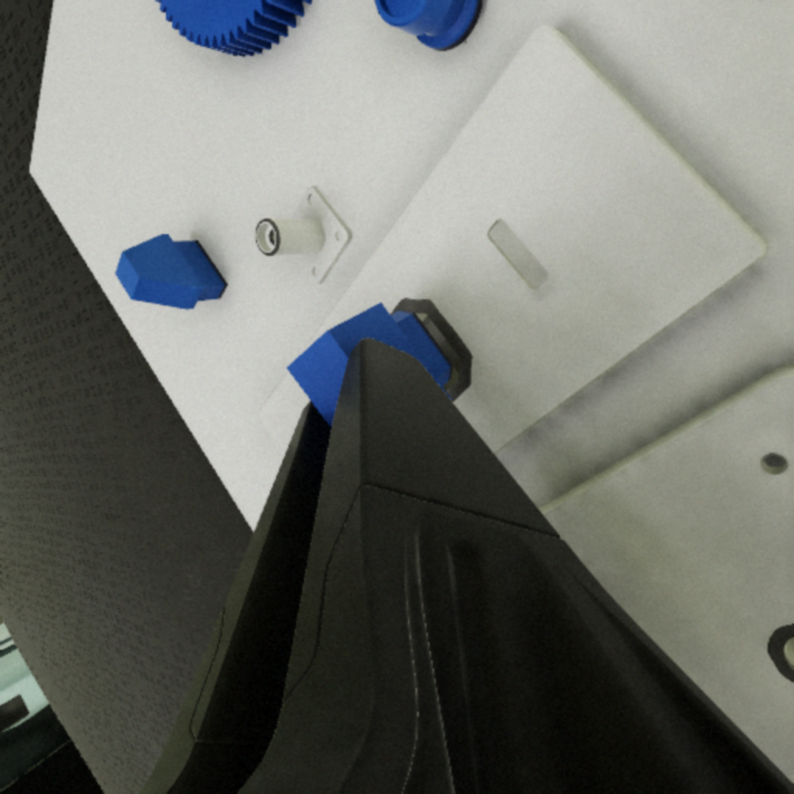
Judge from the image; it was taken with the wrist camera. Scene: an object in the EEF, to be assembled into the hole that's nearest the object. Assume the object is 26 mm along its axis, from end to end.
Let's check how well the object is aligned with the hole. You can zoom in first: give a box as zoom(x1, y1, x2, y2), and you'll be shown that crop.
zoom(320, 220, 520, 420)
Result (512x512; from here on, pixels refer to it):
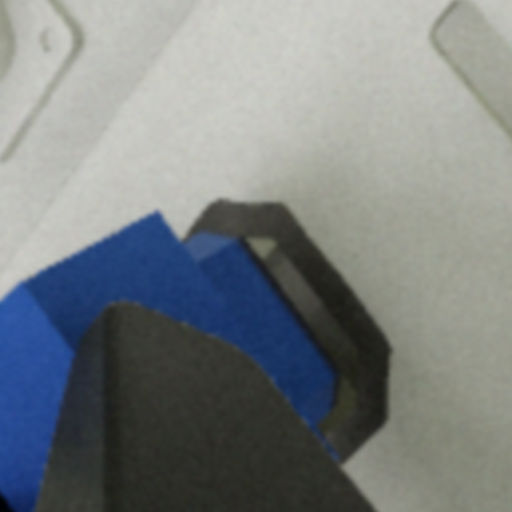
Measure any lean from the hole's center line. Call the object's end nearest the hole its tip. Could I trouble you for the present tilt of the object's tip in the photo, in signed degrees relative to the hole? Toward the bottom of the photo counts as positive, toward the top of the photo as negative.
-10°
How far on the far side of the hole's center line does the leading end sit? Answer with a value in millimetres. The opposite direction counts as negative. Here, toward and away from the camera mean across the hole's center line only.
-3.4
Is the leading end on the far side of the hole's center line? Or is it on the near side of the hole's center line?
Near side
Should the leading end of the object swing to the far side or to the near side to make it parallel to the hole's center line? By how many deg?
Near side, 4°
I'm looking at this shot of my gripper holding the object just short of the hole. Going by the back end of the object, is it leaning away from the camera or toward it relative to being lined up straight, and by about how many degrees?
Toward the camera, 4°
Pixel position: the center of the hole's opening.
(279,331)
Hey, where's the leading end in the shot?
(257,328)
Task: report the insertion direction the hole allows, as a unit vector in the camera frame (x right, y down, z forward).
[0.60, -0.25, 0.76]
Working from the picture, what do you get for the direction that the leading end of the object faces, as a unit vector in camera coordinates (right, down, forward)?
[0.48, -0.40, 0.78]
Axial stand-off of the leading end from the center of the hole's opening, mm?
7.5 mm
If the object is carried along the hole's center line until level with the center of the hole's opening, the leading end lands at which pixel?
(309,311)
